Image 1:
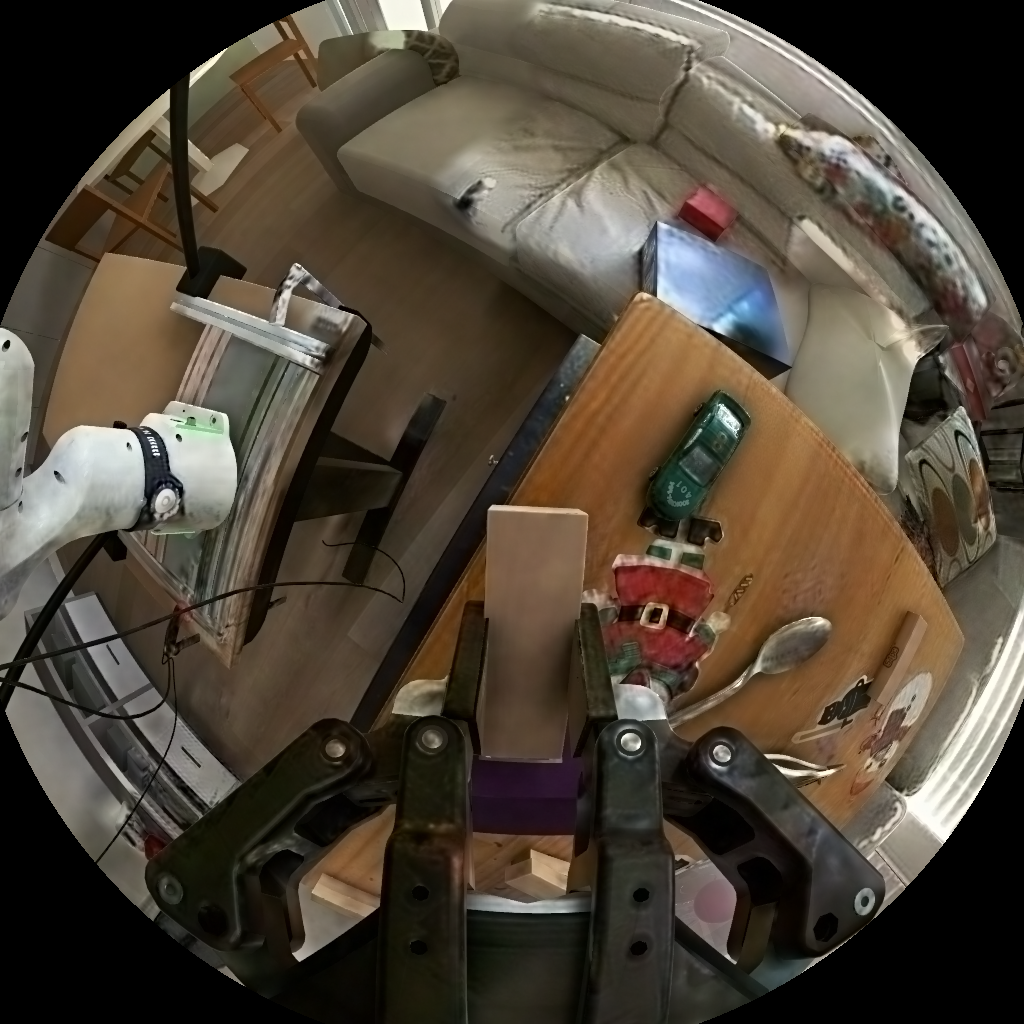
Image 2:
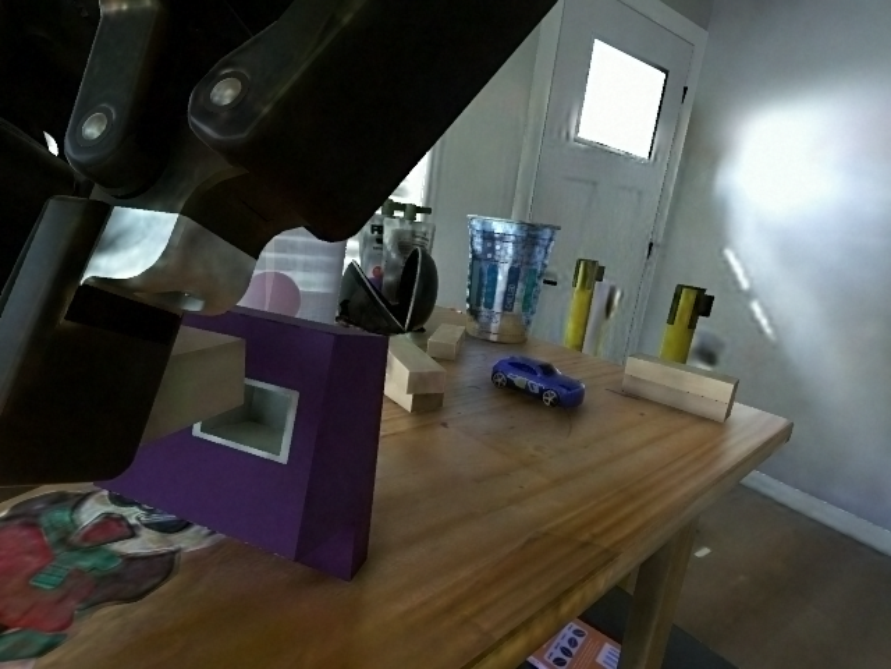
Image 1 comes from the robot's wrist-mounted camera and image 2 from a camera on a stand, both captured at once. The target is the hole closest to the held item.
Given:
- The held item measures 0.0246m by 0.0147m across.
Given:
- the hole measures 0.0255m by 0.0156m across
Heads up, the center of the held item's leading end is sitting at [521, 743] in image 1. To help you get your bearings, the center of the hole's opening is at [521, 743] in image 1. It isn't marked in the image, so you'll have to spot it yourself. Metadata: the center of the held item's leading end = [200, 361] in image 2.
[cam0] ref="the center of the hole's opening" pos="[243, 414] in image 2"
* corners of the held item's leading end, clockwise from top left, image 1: [484, 728], [557, 730], [561, 759], [480, 756]
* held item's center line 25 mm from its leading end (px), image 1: [526, 680]
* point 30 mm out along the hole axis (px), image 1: [525, 688]
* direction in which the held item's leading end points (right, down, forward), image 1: [-0.05, 0.99, 0.10]
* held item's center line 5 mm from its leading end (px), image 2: [181, 366]
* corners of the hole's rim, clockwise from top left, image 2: [209, 374], [290, 395], [279, 456], [199, 431]
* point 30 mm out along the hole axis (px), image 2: [139, 433]
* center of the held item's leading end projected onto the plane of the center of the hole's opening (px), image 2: [254, 359]
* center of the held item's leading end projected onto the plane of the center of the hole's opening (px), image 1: [518, 773]

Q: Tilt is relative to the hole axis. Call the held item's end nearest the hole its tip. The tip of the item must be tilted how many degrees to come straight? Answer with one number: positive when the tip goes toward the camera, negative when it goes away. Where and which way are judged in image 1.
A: -11°

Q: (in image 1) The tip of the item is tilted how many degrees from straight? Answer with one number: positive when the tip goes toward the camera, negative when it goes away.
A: +11°

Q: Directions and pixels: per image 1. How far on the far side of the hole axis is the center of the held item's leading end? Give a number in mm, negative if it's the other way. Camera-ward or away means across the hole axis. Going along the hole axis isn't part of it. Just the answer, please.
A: -14.6

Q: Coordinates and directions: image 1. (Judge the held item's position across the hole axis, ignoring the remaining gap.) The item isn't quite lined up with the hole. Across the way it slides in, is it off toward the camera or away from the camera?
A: toward
